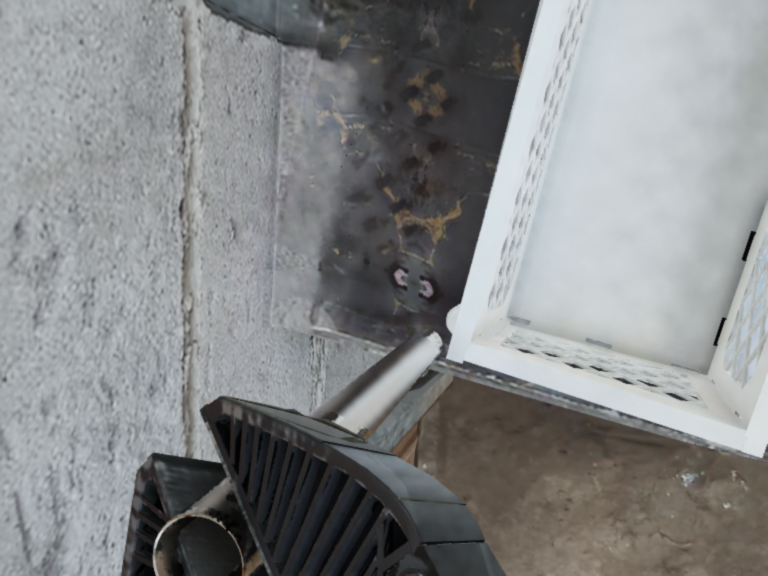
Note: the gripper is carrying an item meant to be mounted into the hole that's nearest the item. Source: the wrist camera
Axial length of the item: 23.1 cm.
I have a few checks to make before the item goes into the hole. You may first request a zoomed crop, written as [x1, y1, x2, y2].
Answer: [380, 260, 520, 400]
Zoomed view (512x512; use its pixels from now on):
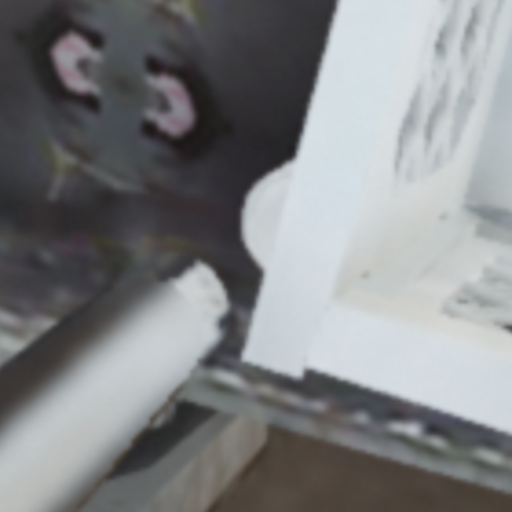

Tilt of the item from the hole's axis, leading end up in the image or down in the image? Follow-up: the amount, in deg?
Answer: 1° down

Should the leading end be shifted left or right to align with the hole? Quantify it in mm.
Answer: 2.6 mm left

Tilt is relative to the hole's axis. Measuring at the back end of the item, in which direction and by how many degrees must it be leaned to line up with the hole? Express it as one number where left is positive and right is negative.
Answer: +5°

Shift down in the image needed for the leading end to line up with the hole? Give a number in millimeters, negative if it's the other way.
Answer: 2.0

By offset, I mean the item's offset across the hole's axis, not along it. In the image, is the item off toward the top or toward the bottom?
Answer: Top

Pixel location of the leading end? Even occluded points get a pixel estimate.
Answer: (169,310)

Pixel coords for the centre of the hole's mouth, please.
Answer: (298,225)

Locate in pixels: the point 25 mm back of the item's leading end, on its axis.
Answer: (138,340)

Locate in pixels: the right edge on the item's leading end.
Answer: (228,313)

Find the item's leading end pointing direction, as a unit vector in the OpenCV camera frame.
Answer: [0.21, -0.06, 0.98]

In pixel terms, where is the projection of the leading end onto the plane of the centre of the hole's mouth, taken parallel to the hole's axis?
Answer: (314,214)

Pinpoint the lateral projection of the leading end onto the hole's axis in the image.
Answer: (150,324)

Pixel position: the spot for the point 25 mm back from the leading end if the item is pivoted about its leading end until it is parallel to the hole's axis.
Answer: (120,343)
